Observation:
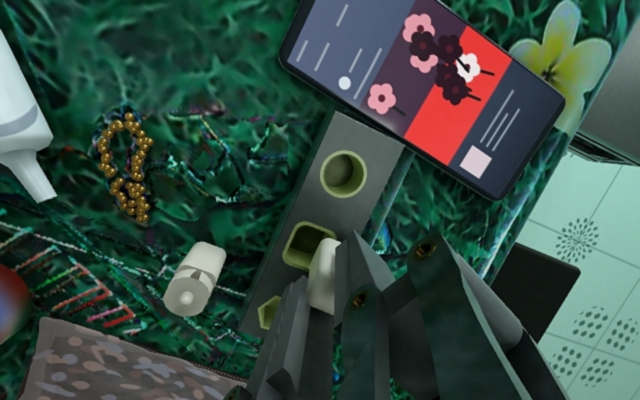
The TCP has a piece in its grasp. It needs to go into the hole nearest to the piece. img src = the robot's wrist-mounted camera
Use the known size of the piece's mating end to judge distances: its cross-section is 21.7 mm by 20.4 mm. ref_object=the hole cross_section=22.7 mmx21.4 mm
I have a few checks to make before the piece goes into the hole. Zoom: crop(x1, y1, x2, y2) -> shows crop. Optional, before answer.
crop(260, 170, 420, 330)
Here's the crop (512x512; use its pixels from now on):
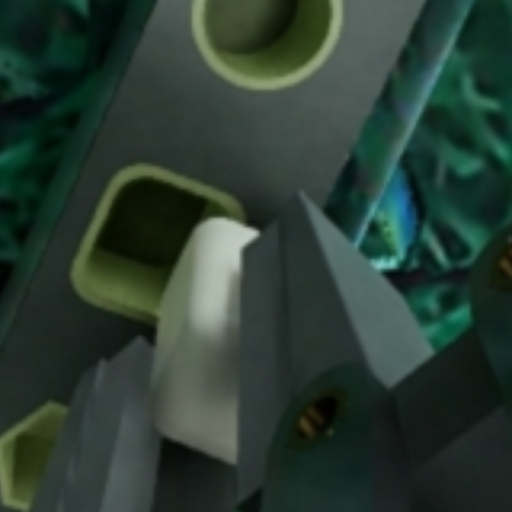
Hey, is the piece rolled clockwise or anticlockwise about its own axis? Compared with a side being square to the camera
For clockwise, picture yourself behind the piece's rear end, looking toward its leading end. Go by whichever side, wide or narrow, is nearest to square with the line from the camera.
clockwise
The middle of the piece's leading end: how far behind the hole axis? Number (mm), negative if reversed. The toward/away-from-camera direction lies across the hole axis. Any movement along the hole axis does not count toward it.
9
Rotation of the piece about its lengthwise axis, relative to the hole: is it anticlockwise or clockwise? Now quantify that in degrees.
0.8° anticlockwise
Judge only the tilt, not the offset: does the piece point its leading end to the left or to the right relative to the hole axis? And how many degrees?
8.7° right
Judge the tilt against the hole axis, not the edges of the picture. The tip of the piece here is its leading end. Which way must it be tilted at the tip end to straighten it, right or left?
left
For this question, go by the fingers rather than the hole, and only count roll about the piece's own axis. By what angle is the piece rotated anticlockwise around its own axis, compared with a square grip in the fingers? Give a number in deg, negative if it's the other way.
22.5
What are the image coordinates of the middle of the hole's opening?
[159, 249]
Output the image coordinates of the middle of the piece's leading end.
[231, 285]
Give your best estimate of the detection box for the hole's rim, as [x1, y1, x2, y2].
[85, 176, 231, 318]
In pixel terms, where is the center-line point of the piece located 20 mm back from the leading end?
[235, 345]
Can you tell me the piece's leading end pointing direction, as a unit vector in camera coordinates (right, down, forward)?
[0.01, -0.25, 0.97]
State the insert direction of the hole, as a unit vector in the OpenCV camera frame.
[-0.14, -0.23, 0.96]
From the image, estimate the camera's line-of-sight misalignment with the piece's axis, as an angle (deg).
25.9
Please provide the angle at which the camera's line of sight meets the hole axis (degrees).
23.8
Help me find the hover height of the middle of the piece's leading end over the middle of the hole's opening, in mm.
3
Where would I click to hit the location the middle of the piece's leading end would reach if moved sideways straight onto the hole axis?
[161, 256]
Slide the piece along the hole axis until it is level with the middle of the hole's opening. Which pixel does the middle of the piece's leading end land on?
[228, 277]
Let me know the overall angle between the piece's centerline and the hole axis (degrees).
8.9
